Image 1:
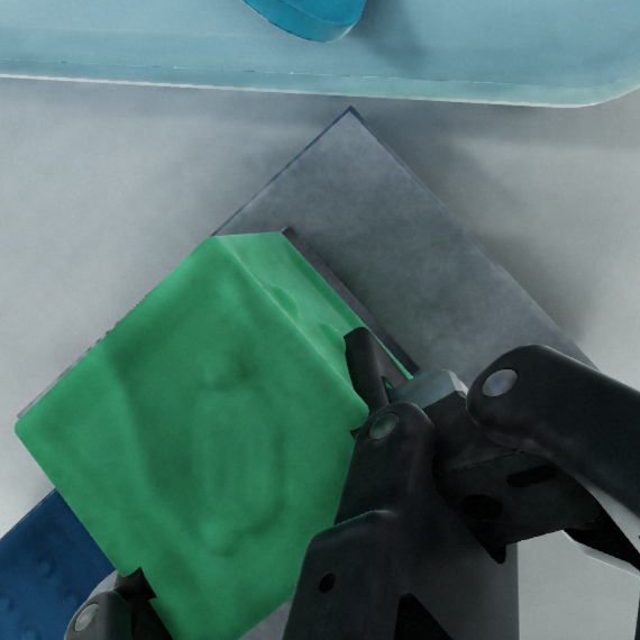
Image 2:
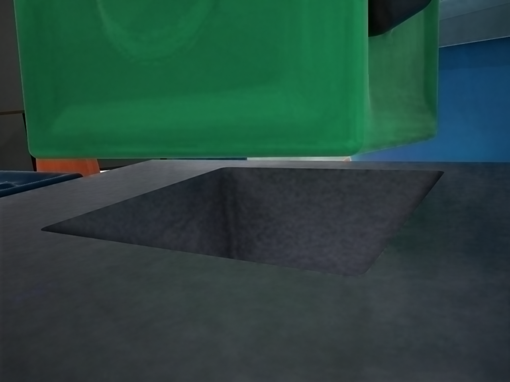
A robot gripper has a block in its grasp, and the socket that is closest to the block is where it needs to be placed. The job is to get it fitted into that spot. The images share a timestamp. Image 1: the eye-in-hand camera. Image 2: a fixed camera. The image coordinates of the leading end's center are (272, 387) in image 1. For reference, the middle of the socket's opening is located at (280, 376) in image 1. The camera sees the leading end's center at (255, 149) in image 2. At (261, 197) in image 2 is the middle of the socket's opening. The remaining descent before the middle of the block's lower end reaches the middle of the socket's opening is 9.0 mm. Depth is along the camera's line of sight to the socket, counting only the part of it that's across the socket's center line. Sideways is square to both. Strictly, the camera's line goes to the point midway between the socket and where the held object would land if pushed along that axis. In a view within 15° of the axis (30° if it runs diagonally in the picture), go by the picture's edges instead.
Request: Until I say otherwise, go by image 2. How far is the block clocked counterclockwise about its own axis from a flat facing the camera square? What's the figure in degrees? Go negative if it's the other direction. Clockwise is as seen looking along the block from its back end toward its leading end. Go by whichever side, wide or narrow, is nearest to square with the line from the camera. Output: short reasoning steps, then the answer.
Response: Across its leading end, its midline runs from (144, 151) to (412, 146)
Square to the camera, that would run from (106, 154) to (406, 143)
So it's rolled about 30° clockwise
So: -30

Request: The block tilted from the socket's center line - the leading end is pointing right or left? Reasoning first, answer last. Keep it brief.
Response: Leading end at (255, 149)
20 mm back along its center line: (251, 34)
If it were straight, that would be at (245, 33)
The difference has a component of 5.6 px right
At about 5.76 px/mm, that's 5.6 / 5.76 = 1.0 mm
Its back end leans asin(1.0 / 20) = 3° that way, so its leading end points left
So: Left

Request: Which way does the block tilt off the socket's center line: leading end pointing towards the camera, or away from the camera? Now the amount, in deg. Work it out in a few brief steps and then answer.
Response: If it were straight, the block would be seen about 82° from end-on
It's seen about 88° from end-on
Its back end leans 88 - 82 = 6° away from the camera, so its leading end points towards the camera
So: Towards, 6°

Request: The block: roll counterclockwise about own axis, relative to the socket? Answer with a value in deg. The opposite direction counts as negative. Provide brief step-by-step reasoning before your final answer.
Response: Across its leading end, its midline runs from (144, 151) to (412, 146)
Matched to the socket, that would run from (146, 150) to (411, 146)
So it's rolled about 1° counterclockwise
So: +1
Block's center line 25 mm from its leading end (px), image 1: (245, 414)
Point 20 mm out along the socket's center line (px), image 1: (268, 402)
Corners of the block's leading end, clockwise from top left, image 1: (126, 372), (279, 228), (439, 405), (266, 547)
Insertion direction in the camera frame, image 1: [0.23, -0.07, 0.97]
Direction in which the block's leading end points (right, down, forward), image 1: [0.30, 0.01, 0.95]
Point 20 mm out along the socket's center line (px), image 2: (252, 86)
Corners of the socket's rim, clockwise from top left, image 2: (35, 229), (223, 166), (445, 170), (361, 278)
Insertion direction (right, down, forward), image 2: [0.09, 0.97, 0.22]
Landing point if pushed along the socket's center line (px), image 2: (260, 196)
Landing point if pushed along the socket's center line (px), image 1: (278, 377)

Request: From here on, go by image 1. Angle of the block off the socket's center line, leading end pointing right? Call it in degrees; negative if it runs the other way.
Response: +6

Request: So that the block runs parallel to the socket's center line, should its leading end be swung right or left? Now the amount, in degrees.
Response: Left, 6°
